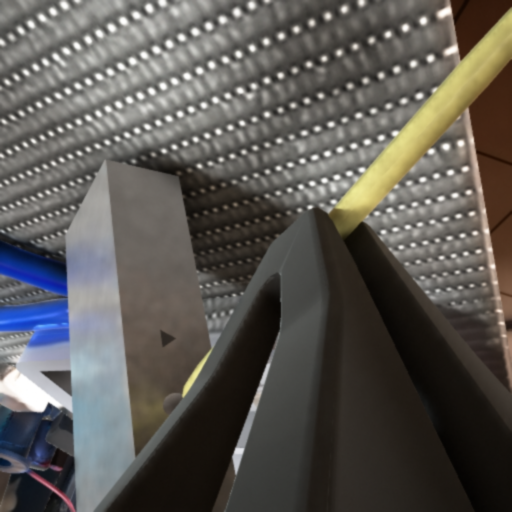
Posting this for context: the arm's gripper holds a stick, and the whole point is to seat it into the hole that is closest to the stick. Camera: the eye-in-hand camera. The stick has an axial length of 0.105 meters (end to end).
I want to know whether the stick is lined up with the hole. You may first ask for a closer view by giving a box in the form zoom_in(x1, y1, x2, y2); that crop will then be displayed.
zoom_in(130, 350, 230, 450)
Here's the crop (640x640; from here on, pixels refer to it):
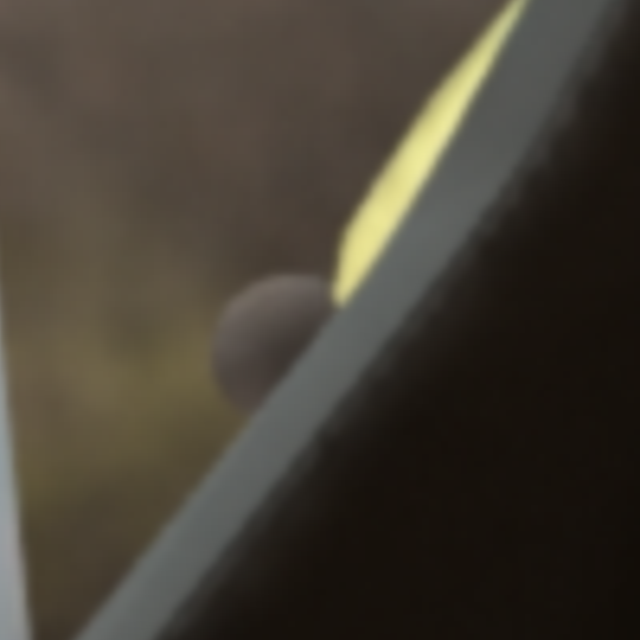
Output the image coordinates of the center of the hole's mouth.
(294, 350)
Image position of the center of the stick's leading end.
(349, 296)
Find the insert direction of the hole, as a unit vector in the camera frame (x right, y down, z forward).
[-0.56, 0.50, 0.66]
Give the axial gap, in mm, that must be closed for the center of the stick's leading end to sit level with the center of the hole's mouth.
4.8 mm
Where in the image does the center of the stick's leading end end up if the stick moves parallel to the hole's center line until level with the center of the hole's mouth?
(293, 331)
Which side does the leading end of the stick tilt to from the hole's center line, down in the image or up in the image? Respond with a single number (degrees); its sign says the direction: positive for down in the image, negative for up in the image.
+16
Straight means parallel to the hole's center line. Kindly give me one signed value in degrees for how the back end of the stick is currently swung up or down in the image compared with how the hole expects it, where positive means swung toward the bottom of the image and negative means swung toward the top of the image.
-16°
